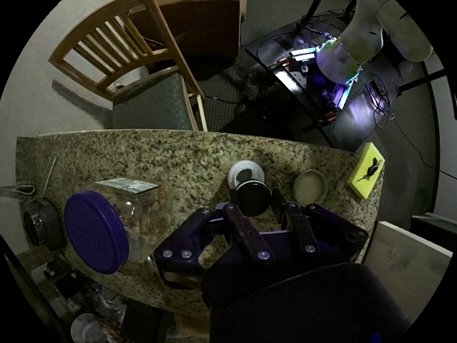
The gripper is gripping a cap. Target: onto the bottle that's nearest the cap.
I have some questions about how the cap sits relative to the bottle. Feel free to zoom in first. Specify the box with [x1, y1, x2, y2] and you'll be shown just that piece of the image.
[210, 130, 310, 230]
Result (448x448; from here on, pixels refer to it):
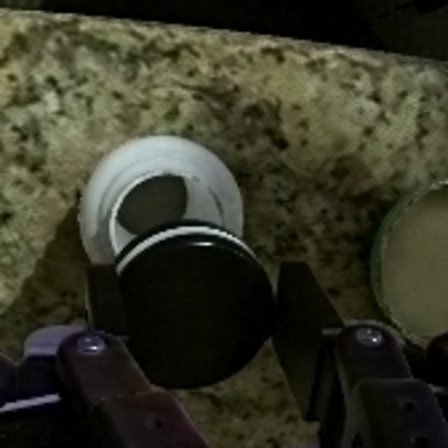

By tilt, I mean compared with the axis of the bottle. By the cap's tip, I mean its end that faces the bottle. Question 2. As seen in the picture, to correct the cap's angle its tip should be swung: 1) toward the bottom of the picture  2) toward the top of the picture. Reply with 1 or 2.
1

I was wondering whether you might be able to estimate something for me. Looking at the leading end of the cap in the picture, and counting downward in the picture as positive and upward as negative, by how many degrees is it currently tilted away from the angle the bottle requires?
-13°

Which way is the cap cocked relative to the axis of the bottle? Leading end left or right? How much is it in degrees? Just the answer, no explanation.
Left, 5°

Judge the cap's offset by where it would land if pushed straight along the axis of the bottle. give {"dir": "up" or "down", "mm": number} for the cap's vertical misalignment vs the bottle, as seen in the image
{"dir": "down", "mm": 14.4}

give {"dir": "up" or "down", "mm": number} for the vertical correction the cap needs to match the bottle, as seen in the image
{"dir": "up", "mm": 14.4}

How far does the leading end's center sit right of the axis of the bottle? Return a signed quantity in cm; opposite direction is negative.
0.23

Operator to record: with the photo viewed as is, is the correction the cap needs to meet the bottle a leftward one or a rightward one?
Leftward
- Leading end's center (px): (182,294)
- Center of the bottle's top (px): (168,228)
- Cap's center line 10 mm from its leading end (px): (190,312)
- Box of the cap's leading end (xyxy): [102, 219, 260, 364]
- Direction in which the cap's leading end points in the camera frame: [-0.06, -0.29, 0.96]

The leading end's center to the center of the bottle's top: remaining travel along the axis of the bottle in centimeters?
Can't tell exactly from nearly end-on: roughly 1.40 to 3.50 cm. A side view would settle it.
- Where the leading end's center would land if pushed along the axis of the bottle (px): (175,280)
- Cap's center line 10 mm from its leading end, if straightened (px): (186,303)
